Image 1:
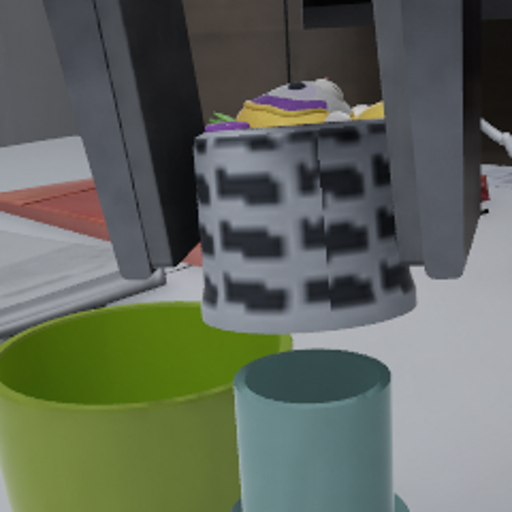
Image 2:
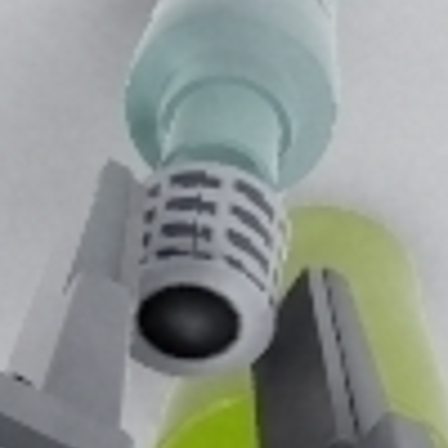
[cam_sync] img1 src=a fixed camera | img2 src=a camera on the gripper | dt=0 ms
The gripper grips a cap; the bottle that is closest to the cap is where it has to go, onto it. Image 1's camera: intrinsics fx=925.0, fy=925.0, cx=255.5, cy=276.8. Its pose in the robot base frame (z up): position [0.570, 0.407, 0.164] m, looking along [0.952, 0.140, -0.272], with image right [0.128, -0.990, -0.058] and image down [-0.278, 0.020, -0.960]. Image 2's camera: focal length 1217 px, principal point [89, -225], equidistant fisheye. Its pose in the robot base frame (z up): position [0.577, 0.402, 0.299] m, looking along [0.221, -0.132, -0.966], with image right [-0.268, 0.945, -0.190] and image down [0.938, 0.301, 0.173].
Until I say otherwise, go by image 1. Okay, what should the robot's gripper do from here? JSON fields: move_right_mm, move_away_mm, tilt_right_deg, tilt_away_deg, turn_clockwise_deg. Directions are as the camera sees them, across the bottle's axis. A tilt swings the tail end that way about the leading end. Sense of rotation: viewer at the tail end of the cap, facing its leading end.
{"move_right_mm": 0.0, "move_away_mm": -3.4, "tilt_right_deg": 2, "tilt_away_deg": -6, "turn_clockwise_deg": 0}
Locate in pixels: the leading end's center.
[308, 308]
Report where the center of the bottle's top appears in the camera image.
[311, 376]
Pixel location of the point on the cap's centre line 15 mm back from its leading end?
[300, 191]
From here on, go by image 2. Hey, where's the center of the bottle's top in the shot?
[214, 189]
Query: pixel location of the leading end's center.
[204, 229]
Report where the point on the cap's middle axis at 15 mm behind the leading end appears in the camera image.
[195, 288]
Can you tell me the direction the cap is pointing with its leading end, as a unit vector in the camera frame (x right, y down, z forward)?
[0.18, -0.28, 0.94]
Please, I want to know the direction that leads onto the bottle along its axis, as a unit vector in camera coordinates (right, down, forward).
[0.19, -0.17, 0.97]
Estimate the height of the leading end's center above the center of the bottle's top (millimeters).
7.9
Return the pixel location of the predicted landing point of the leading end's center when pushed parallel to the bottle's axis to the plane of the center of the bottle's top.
[209, 205]
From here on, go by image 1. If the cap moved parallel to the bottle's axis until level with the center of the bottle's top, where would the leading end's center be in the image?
[311, 366]
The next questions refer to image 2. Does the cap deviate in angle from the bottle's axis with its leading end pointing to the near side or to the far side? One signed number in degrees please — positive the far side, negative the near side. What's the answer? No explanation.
-6
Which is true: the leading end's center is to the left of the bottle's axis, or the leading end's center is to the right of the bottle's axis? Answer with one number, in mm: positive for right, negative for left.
-0.2
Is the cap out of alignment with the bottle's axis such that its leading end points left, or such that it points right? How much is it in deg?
1° left
